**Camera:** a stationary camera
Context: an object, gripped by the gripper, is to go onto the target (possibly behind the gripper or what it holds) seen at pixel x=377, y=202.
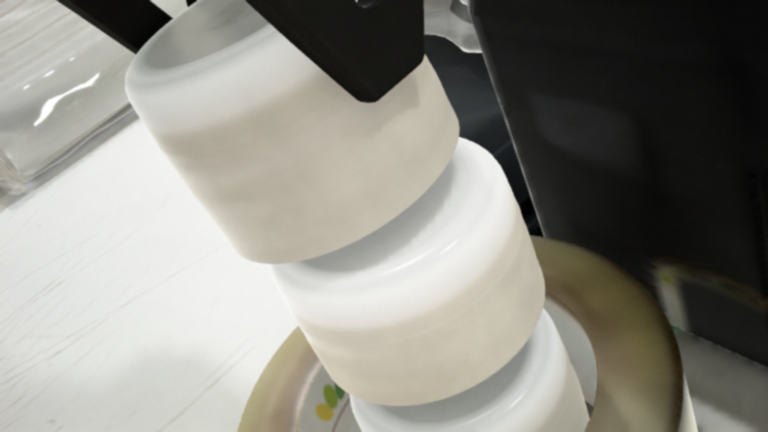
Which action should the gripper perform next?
Tilt the object's upper end 4° right and 3° closer to the camera, pivoting on its bottom. Shift the object 0.0044 m right and 0.0069 m closer to the camera. Then slide it straight on.
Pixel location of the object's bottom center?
(339, 173)
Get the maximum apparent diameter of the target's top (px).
244
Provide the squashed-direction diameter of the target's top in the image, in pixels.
133
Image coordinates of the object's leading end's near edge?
(367, 235)
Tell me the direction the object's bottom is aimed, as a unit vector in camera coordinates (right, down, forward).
[0.43, 0.74, 0.52]
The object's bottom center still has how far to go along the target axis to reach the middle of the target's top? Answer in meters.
0.0062 m
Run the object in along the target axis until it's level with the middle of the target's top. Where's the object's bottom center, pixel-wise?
(351, 196)
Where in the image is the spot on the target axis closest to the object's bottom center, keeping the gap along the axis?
(366, 179)
